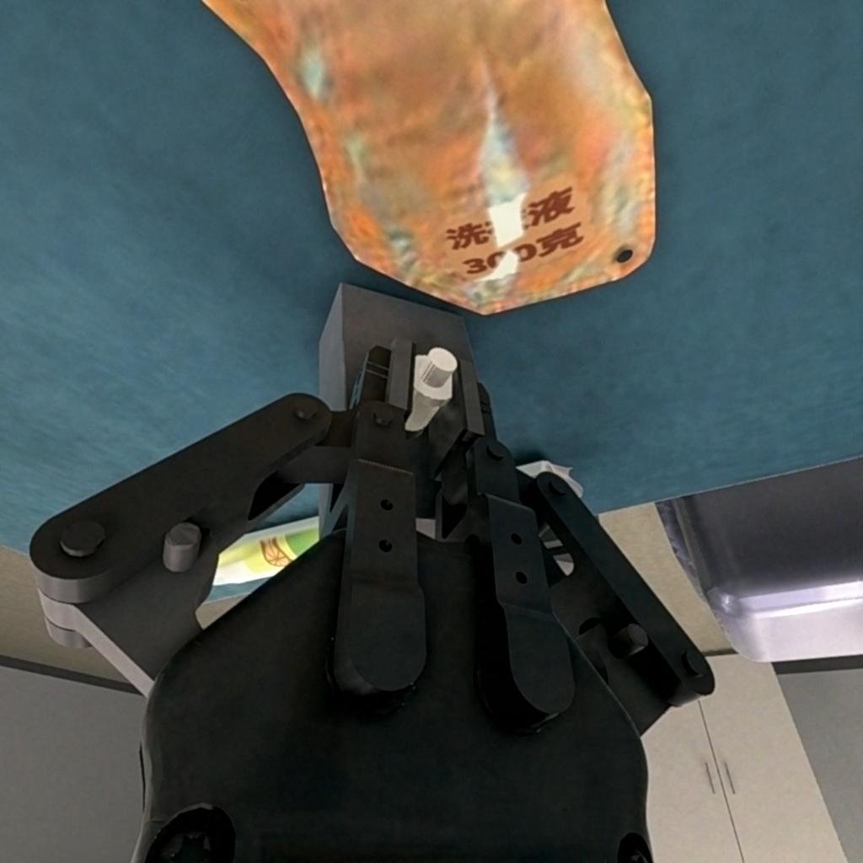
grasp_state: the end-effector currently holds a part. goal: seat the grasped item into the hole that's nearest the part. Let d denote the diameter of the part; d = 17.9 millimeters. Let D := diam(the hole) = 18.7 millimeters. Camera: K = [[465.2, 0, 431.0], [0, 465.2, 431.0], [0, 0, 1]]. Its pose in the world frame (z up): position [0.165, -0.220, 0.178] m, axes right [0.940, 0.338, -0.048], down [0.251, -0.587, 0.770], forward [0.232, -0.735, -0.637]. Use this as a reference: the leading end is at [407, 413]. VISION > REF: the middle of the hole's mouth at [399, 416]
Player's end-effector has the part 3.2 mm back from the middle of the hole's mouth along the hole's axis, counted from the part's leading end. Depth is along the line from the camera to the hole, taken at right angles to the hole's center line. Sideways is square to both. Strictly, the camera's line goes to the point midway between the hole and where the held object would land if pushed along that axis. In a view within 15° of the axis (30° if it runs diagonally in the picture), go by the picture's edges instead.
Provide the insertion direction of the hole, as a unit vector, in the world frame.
[-0.09, -1.00, 0.00]

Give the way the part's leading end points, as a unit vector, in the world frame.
[-0.09, -1.00, -0.01]

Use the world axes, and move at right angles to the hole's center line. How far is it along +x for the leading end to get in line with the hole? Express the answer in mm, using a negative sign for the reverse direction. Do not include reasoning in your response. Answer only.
-2

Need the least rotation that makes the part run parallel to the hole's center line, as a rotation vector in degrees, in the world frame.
[0, 0, 0]

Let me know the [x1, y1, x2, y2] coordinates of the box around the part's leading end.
[386, 396, 427, 432]

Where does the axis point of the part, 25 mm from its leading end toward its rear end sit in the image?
[439, 365]

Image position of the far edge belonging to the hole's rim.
[409, 401]

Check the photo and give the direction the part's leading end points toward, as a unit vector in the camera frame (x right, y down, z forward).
[-0.42, 0.56, 0.72]

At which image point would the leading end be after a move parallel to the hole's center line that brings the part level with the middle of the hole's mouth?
[403, 419]

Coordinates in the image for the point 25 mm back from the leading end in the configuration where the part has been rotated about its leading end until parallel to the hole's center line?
[439, 365]

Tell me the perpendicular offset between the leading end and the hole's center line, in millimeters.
2 mm
